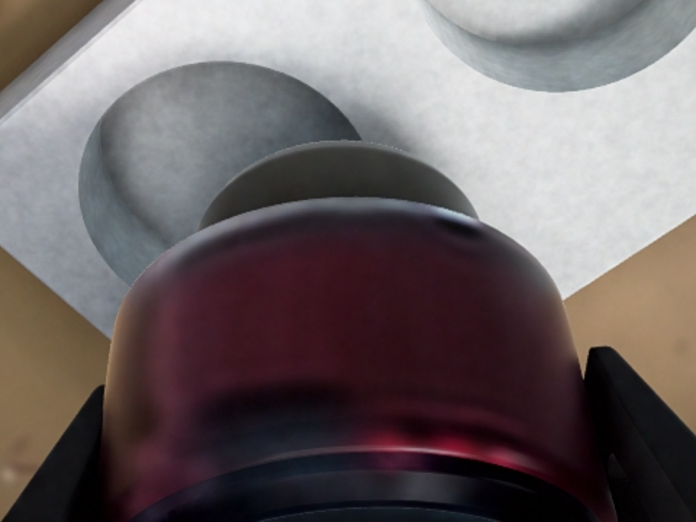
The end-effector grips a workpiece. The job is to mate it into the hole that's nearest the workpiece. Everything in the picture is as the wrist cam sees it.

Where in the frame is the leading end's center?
[338, 235]
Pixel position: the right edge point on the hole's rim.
[379, 206]
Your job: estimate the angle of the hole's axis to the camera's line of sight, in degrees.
29.5
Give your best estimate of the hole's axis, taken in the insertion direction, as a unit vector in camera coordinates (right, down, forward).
[-0.01, -0.47, 0.88]
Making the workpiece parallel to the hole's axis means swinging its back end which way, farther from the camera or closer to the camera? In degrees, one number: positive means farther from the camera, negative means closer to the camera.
-16.4
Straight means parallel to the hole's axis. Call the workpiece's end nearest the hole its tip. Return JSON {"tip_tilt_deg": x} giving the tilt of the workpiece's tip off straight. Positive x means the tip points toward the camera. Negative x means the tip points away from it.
{"tip_tilt_deg": 16.4}
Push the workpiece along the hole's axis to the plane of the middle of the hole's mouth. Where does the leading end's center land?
[336, 195]
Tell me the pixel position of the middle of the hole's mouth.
[229, 201]
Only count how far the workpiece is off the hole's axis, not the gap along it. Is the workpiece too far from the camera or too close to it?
Too close to the camera, by 2.0 mm.
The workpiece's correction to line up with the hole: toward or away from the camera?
Away
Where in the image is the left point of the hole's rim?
[77, 195]
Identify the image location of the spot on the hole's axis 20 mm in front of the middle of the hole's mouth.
[221, 259]
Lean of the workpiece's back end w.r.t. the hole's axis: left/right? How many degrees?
2.1 degrees right
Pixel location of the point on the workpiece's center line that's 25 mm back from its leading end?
[346, 355]
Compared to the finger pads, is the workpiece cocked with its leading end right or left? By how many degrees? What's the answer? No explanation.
0.5 degrees left
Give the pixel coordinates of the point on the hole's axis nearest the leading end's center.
[223, 240]
